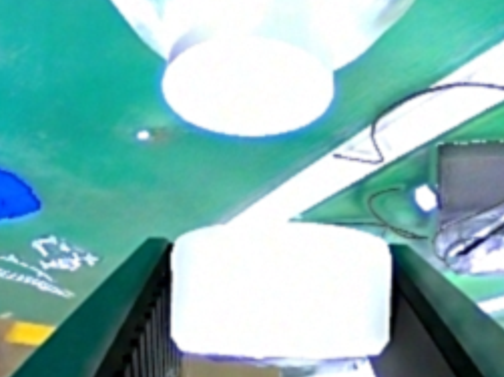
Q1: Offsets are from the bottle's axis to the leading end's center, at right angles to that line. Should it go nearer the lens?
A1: Yes
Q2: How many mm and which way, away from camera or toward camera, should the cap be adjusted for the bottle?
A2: 4 mm toward the camera.
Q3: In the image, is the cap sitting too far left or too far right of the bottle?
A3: Right
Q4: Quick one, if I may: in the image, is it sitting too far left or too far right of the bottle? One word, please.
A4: right
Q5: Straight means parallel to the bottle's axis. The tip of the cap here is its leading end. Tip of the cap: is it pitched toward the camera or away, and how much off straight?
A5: Toward, 8°
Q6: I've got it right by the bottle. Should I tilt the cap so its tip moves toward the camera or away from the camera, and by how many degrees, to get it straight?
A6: Tip away from the camera, 8°
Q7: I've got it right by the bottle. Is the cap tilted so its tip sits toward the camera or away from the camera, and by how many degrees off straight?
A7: Tip toward the camera, 8°
